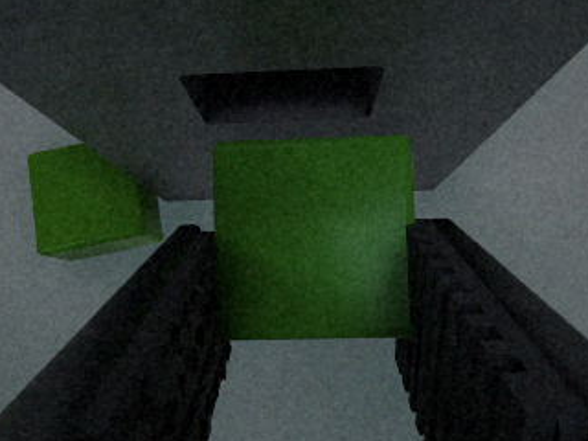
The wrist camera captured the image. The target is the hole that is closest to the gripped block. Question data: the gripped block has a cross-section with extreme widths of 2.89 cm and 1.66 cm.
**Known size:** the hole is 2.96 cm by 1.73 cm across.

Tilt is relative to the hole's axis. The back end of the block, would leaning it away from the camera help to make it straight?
No
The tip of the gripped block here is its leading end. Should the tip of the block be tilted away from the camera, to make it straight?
Yes
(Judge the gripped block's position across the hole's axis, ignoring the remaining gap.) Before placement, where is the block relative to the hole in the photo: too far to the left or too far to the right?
It's too far to the right.
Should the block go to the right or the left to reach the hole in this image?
The left
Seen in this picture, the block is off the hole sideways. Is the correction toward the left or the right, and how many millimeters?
Toward the left, 4.1 mm
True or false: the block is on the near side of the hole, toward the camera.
False
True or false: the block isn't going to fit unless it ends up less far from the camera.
True
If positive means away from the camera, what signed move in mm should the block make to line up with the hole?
-1.5 mm
